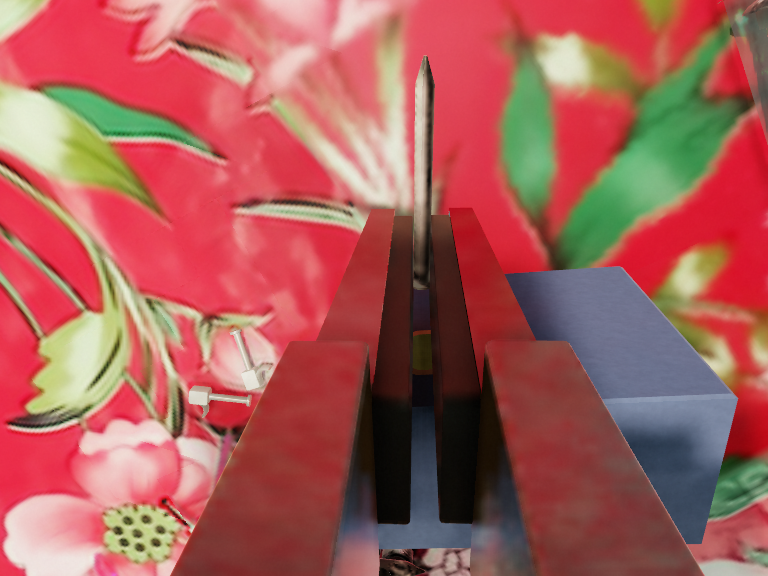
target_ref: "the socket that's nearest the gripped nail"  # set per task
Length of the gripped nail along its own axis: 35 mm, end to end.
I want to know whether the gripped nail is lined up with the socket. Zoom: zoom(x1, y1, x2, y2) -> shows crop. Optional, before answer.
zoom(200, 10, 560, 370)
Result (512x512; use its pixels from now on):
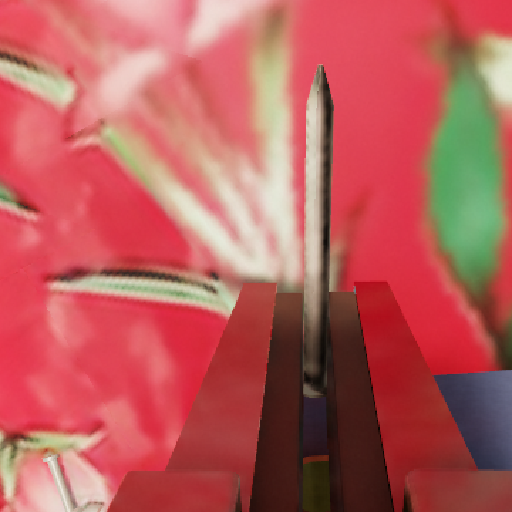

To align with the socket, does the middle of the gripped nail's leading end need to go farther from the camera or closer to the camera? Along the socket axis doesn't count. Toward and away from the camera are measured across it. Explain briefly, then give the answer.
Leading end at [314, 388], socket at [323, 484]
Gap along the axis ≈ 7.9 mm
Pushed straight in, it lands at [319, 447]
Its miss has a component of 37.7 px farther from the camera
Scale that way ≈ 4.55 px/mm
Offset = 37.7 / 4.55 = 8.3 mm
Final answer: Closer

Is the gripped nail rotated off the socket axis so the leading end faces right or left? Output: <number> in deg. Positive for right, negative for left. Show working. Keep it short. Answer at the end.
Leading end at [314, 388]
30 mm back along its center line: [319, 118]
If it were straight, that would be at [294, 114]
The difference has a component of 24.7 px right
At about 10.43 px/mm, that's 24.7 / 10.43 = 2.4 mm
Its tail end leans asin(2.4 / 30) = 5° that way, so its leading end points left
Final answer: -5

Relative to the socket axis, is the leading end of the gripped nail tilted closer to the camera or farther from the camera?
Farther

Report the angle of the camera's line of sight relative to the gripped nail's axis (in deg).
58
